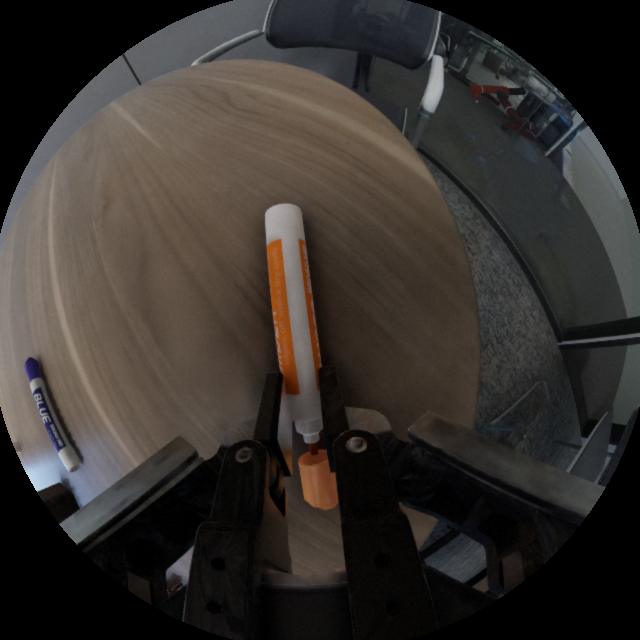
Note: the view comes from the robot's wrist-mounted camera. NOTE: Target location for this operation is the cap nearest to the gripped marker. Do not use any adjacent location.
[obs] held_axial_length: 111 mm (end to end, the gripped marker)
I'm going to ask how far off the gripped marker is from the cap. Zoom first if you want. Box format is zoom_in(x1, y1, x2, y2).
zoom_in(260, 390, 360, 490)
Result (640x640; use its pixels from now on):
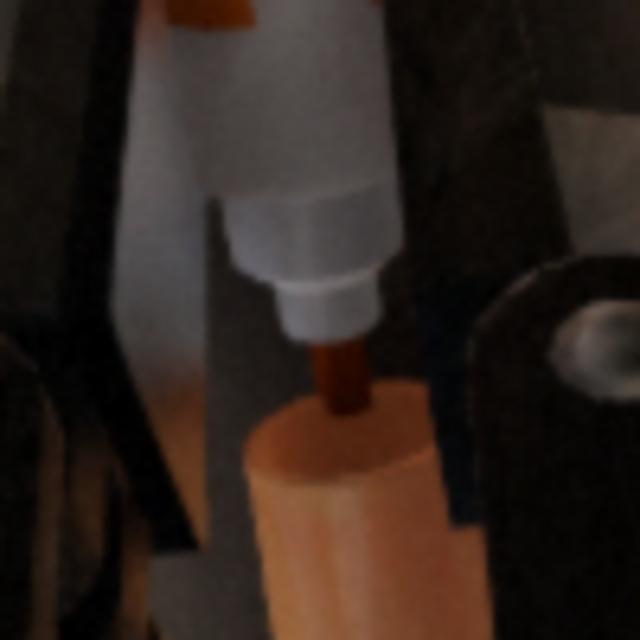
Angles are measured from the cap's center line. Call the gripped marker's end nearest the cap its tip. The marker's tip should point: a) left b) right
b
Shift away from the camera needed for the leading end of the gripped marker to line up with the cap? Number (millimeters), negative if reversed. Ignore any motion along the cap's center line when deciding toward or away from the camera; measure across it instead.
-3.1
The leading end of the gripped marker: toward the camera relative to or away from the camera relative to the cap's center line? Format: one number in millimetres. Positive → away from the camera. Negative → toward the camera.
3.1
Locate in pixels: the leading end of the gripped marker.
(345, 405)
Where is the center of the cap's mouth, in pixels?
(355, 429)
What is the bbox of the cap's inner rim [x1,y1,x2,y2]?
[263, 388, 447, 475]
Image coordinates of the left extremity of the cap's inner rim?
(263, 448)
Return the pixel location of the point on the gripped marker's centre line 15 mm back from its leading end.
(314, 218)
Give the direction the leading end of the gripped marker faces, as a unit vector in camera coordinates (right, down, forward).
[0.13, 0.99, -0.07]
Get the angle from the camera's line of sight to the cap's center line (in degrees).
64°
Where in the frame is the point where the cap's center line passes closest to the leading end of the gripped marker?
(353, 422)
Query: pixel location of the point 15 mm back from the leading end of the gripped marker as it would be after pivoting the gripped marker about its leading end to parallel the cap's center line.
(300, 216)
